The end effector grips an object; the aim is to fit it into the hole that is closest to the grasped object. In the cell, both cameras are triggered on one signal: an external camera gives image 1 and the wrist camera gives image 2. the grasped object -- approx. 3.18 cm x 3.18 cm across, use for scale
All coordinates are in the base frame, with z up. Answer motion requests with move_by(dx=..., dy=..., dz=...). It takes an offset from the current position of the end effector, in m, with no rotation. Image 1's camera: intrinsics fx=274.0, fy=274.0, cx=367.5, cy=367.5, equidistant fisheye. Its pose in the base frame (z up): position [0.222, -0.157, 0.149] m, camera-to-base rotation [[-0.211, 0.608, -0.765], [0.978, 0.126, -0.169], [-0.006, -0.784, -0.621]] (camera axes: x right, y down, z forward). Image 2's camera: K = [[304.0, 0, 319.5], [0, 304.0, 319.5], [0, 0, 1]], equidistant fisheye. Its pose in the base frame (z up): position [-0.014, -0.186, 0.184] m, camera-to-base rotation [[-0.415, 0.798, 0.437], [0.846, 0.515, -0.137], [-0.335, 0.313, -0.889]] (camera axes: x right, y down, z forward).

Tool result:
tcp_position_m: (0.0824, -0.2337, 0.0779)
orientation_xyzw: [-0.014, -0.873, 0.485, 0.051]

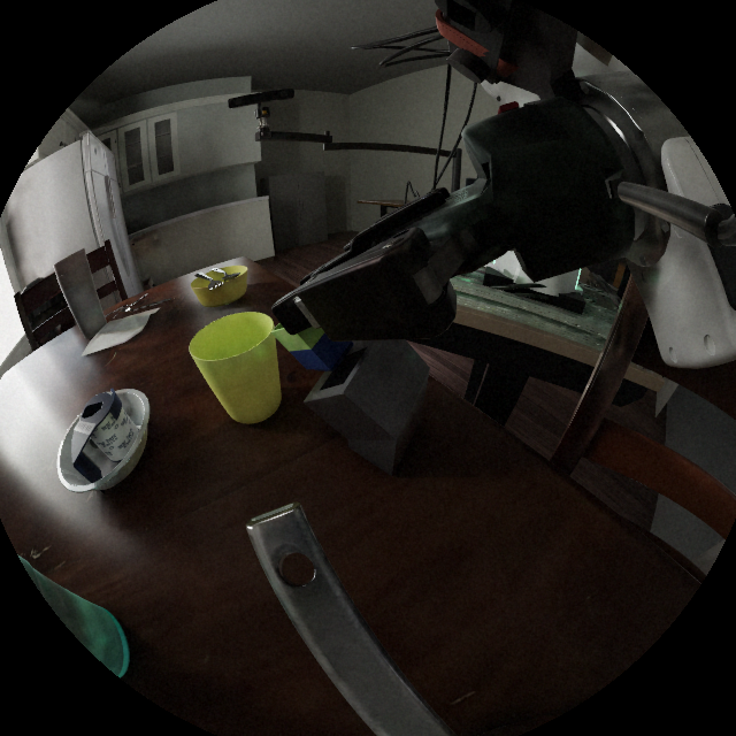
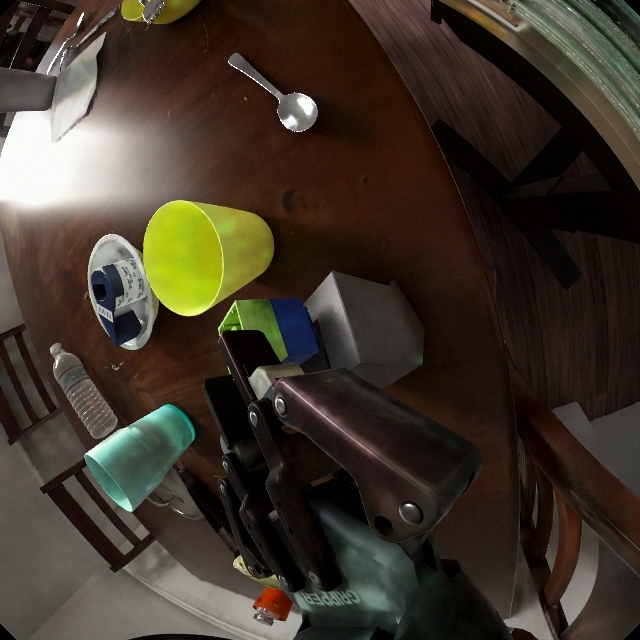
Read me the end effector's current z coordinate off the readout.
0.0779 m
